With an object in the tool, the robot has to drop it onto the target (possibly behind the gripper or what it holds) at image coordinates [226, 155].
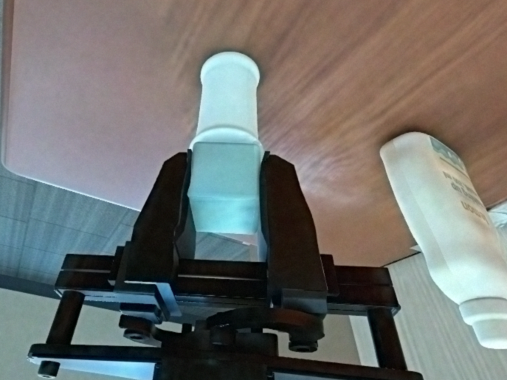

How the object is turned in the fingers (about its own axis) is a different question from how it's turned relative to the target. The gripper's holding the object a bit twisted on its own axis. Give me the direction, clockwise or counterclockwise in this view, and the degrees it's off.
Clockwise, 3°

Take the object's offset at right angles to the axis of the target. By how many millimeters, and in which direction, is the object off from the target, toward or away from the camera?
1.9 mm away from the camera
